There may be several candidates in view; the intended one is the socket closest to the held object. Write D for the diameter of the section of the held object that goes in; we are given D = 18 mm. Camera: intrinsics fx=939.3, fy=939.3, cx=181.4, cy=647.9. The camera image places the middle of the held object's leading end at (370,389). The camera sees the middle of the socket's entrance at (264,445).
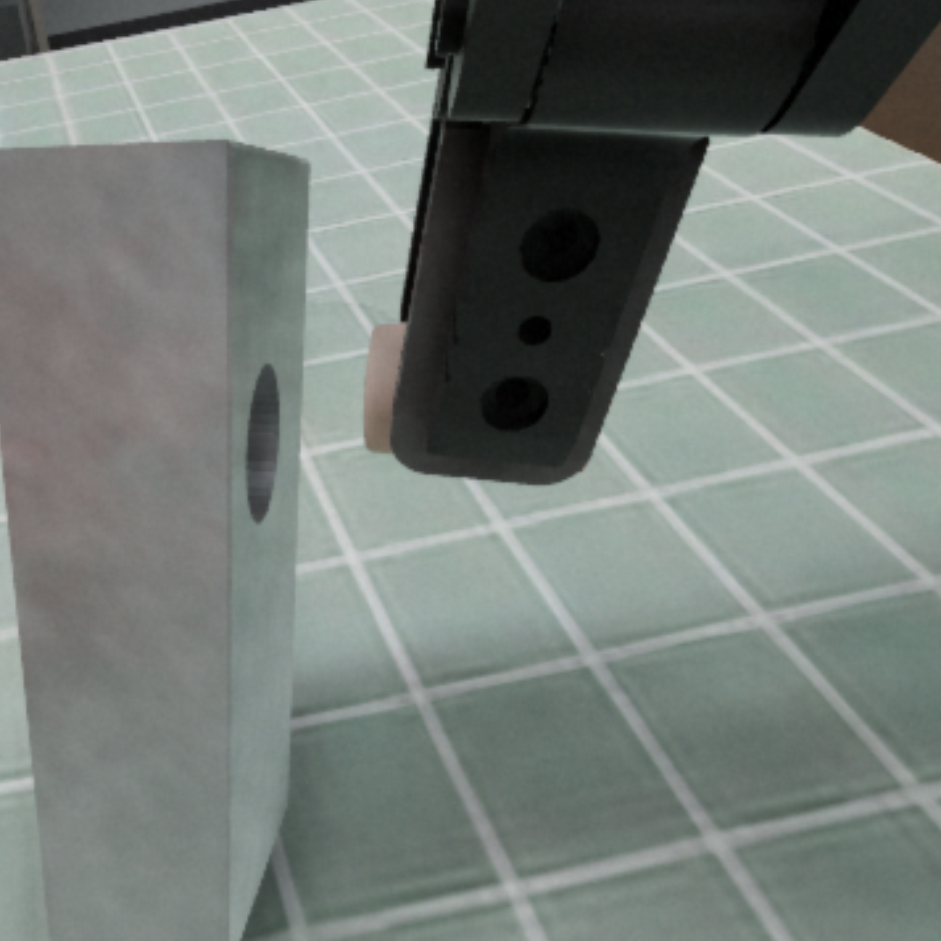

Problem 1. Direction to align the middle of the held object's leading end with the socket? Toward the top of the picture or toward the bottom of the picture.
down
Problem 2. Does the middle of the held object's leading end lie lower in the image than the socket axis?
no
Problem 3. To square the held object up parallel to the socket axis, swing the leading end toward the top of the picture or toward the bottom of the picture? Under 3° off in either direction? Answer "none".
none
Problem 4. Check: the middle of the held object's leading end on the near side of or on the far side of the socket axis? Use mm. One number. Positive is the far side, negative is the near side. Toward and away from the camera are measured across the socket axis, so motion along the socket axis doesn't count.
-1
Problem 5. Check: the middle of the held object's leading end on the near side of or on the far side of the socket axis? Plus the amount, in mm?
1 mm to the near side
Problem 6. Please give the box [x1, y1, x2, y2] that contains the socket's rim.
[246, 363, 279, 523]
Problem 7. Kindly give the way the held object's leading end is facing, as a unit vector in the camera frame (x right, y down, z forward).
[-0.96, -0.09, 0.28]
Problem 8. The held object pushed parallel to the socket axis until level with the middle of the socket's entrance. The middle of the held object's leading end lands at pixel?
(265,386)
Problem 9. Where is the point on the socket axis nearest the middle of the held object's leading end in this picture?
(366,450)
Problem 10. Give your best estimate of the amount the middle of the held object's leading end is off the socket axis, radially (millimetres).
8
